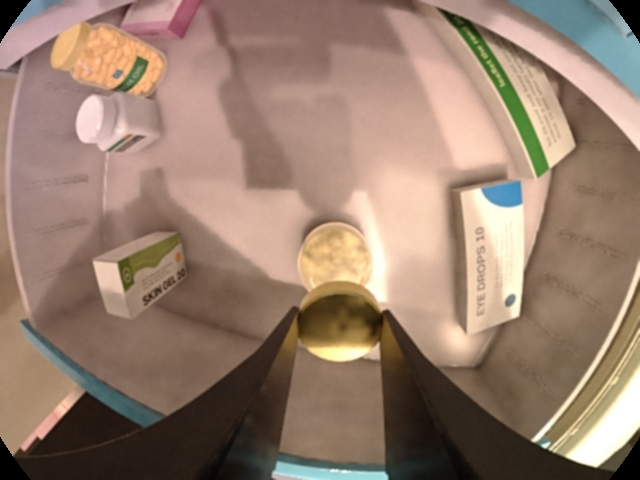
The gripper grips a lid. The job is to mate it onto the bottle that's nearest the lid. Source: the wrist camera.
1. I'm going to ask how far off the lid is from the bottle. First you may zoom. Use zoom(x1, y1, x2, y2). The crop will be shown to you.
zoom(260, 210, 410, 360)
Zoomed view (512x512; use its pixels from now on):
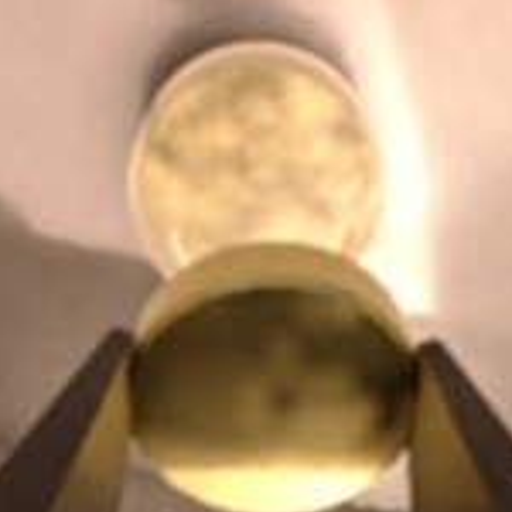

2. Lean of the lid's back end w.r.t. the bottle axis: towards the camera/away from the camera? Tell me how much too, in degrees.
Away, 1°

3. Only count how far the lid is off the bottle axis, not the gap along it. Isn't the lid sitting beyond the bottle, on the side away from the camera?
Yes

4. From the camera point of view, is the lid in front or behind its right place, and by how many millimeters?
Behind, 4.8 mm

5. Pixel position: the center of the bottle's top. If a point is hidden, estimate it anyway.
(257, 246)

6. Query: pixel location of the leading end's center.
(272, 366)

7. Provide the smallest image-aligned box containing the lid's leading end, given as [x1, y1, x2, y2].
[133, 240, 411, 472]

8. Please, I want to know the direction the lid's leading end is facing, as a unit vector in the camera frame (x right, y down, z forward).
[0.07, -0.28, 0.96]

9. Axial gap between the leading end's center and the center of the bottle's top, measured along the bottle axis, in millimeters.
28.2 mm

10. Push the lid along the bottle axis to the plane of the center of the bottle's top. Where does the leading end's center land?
(270, 273)

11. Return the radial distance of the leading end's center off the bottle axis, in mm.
5.3 mm
